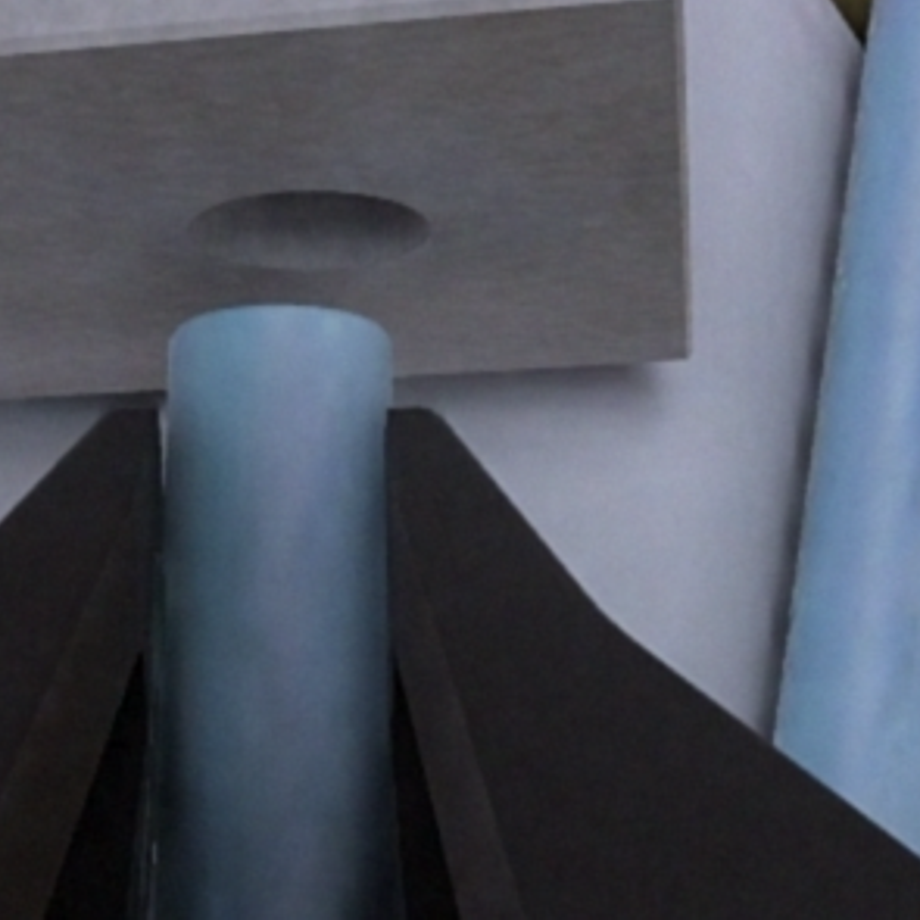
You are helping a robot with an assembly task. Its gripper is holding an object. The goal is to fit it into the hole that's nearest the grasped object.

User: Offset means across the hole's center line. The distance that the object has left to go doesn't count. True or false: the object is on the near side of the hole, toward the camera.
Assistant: False

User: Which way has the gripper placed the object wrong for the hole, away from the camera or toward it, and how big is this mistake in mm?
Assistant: Away from the camera, 4 mm.

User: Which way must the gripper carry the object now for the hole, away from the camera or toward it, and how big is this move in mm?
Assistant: Toward the camera, 4 mm.

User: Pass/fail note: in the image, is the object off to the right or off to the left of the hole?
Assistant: Off to the left

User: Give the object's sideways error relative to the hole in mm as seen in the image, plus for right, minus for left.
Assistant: -2 mm
